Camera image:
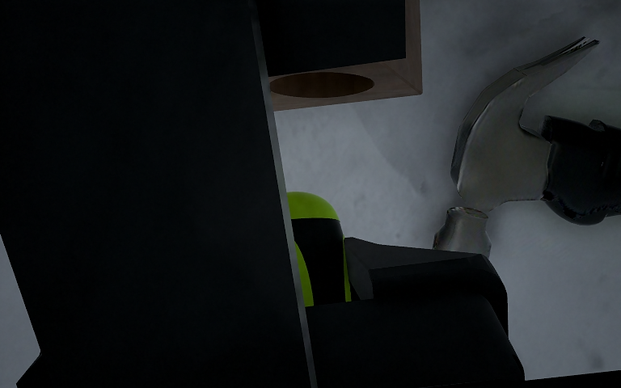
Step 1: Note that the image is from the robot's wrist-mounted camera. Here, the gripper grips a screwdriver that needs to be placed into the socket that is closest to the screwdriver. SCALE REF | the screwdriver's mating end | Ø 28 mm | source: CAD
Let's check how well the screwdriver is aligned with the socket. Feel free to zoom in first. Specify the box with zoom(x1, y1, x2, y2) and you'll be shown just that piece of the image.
zoom(100, 0, 390, 290)
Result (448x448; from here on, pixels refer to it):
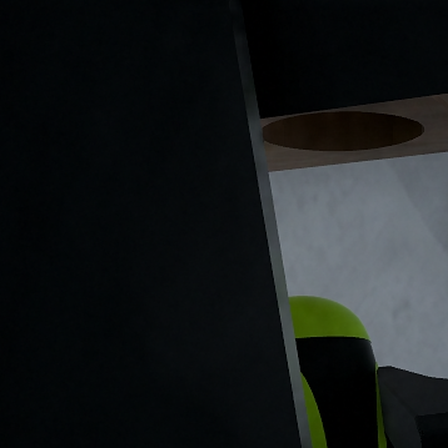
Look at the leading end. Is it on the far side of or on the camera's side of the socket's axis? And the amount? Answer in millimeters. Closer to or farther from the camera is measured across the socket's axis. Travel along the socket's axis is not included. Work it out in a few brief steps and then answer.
Leading end at (294, 297), socket at (341, 133)
Gap along the axis ≈ 28.7 mm
Pushed straight in, it lands at (291, 139)
Its miss has a component of 5.3 px away from the camera
Scale that way ≈ 1.32 px/mm
Offset = 5.3 / 1.32 = 4.0 mm
Answer: 4.0 mm to the far side
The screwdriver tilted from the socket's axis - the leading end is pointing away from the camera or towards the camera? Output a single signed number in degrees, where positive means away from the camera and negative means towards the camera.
8
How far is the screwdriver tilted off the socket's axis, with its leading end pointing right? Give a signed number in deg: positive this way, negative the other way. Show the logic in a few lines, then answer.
Leading end at (294, 297)
10 mm back along its center line: (299, 352)
If it were straight, that would be at (295, 353)
The difference has a component of 4.3 px right
At about 5.66 px/mm, that's 4.3 / 5.66 = 0.8 mm
Its back end leans asin(0.8 / 10) = 5° that way, so its leading end points left
Answer: -5
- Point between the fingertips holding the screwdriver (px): (307, 417)
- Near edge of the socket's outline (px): (343, 111)
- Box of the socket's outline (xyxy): [257, 111, 423, 151]
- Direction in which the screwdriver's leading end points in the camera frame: [-0.10, -0.98, 0.20]
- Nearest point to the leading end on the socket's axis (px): (344, 294)
